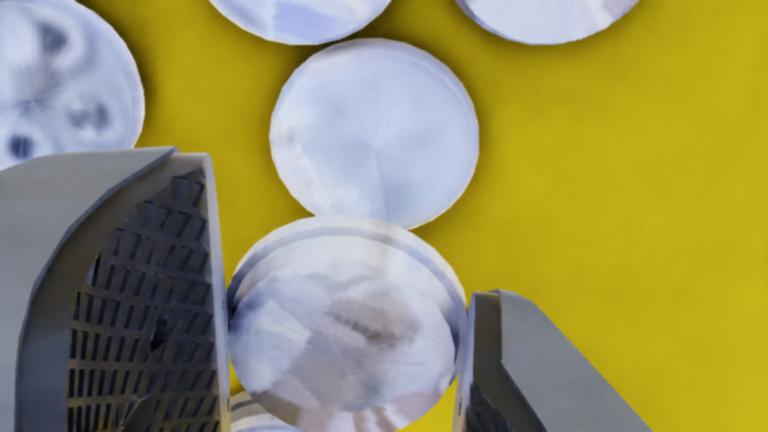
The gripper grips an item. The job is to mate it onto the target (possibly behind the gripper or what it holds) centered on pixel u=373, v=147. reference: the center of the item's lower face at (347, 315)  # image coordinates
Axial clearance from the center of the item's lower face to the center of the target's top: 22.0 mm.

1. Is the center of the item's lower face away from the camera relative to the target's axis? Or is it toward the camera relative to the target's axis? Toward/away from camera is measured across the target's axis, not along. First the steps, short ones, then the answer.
Leading end at (347, 315), target at (373, 147)
Gap along the axis ≈ 22.0 mm
Pushed straight on, it lands at (365, 210)
Its miss has a component of 63.0 px away from the camera
Scale that way ≈ 6.93 px/mm
Offset = 63.0 / 6.93 = 9.1 mm
So: away

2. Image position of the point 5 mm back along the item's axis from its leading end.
(342, 345)

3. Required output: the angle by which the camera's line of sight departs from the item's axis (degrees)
37

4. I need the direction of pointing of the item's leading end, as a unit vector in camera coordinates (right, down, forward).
[0.07, -0.51, 0.86]

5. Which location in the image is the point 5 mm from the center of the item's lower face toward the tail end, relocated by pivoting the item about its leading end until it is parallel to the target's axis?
(342, 345)

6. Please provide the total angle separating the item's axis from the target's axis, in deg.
1
